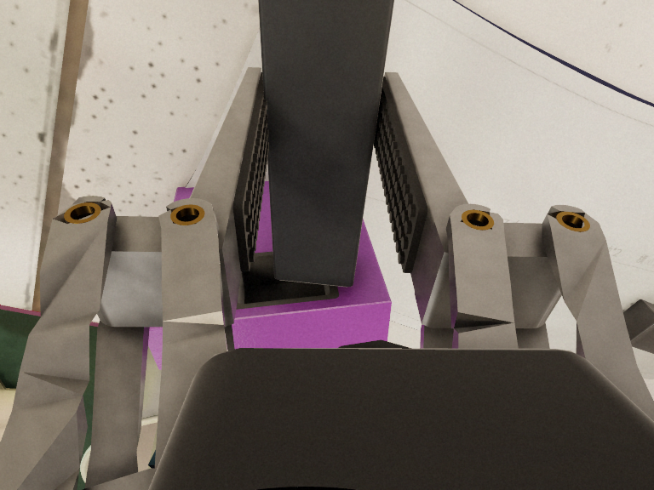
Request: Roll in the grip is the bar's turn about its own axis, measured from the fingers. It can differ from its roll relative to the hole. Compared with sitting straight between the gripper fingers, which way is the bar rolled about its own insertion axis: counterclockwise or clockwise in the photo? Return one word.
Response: clockwise

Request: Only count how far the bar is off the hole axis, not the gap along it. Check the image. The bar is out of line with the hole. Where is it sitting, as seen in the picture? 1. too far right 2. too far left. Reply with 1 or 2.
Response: 1

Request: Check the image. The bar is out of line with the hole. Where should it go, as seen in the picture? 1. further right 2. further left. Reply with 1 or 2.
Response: 2

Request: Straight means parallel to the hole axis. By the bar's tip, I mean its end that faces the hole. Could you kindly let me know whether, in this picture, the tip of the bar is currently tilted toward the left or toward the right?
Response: The tip is tilted toward the left.

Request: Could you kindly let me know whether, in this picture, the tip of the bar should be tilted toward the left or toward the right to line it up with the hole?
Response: The tip should be tilted toward the right.

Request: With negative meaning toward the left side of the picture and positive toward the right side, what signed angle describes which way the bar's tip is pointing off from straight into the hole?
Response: -3°

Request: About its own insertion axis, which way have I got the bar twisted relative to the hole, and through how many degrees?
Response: Clockwise, through 13 degrees.

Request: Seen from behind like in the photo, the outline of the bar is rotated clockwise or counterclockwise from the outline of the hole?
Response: clockwise

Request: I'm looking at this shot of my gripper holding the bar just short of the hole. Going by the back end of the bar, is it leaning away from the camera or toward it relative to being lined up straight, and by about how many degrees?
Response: Toward the camera, 7°

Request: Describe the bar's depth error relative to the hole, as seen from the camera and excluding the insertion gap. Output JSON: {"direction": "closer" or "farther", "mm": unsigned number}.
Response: {"direction": "farther", "mm": 2.6}
